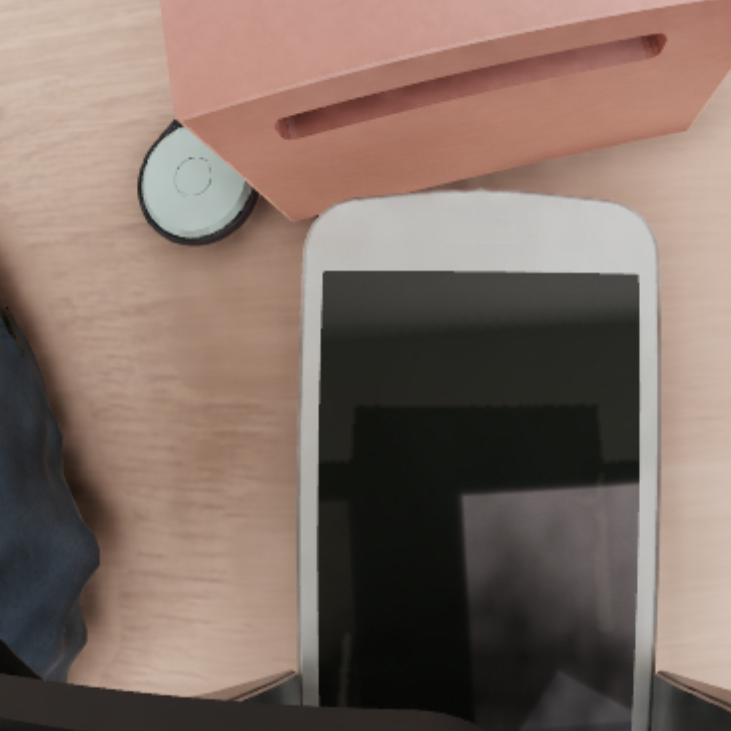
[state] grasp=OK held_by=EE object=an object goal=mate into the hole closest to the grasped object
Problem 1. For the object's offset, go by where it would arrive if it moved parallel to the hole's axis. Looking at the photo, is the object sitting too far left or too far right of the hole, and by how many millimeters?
Too far left, 3.2 mm
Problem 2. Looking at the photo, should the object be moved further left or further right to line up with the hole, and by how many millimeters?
Further right, 3.2 mm
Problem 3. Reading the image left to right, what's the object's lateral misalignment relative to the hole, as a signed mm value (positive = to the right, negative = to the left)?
-3.2 mm
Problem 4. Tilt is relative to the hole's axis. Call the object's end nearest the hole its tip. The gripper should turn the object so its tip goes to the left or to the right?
So the tip goes to the left.
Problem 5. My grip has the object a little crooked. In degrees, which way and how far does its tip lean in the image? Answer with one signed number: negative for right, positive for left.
-14°
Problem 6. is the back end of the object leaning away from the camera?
no
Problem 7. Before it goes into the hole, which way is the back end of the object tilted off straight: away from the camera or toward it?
The back end is tilted 3° toward the camera.
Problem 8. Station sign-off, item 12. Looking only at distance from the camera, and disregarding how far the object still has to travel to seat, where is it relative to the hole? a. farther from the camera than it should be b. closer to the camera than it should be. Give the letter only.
a
